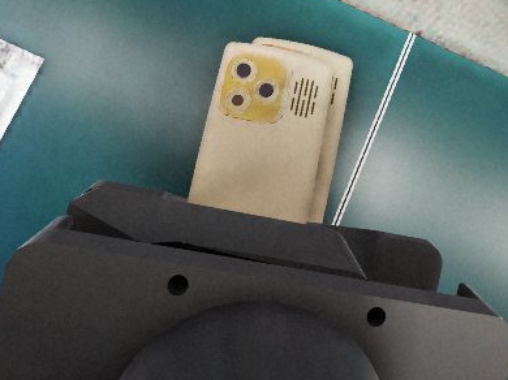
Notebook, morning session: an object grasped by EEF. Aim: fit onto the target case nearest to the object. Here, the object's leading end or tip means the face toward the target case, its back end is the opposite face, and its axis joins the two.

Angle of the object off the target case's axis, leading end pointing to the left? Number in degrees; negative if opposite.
4.2
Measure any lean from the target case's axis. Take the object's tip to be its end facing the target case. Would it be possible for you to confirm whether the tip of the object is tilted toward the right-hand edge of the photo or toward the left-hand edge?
It is tilted toward the left-hand edge.
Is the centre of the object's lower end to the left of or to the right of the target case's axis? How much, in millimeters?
left, 10.3 mm
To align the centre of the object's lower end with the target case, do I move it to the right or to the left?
right
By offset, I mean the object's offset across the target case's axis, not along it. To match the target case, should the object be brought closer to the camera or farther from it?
Closer
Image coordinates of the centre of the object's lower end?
x=251, y=193
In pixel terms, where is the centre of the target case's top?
x=274, y=180
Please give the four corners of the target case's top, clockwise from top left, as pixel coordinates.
x=253, y=39, x=347, y=58, x=296, y=324, x=198, y=306
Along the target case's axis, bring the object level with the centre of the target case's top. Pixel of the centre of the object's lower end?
x=251, y=190
